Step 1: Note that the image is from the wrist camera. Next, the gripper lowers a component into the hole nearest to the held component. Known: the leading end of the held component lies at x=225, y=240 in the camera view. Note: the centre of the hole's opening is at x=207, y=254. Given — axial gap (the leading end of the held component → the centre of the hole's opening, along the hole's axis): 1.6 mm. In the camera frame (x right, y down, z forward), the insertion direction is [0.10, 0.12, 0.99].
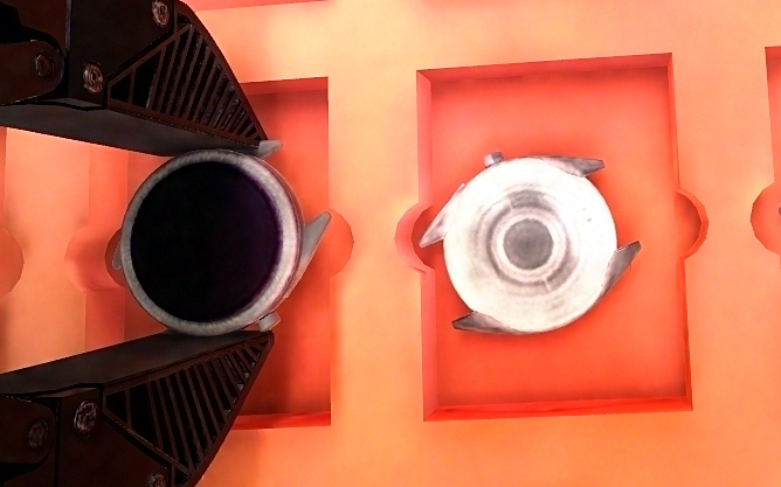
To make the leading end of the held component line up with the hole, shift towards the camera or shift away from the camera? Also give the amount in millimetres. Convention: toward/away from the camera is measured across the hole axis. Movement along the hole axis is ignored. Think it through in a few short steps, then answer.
Leading end at x=225, y=240, hole at x=207, y=254
Gap along the axis ≈ 1.6 mm
Pushed straight in, it lands at x=229, y=240
Its miss has a component of 21.7 px towards the camera
Scale that way ≈ 4.06 px/mm
Offset = 21.7 / 4.06 = 5.3 mm
Answer: 5.3 mm away
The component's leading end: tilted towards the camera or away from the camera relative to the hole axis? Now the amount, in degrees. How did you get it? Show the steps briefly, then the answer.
Leading end at x=225, y=240
10 mm back along its center line: x=205, y=240
If it were straight, that would be at x=205, y=241
The difference has a component of 0.3 px towards the camera
At about 4.31 px/mm, that's 0.3 / 4.31 = 0.1 mm
Its rear end leans asin(0.1 / 10) = 1° that way, so its leading end points away from the camera
Answer: 1 deg away
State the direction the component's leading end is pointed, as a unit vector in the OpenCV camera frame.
[0.09, 0.13, 0.99]
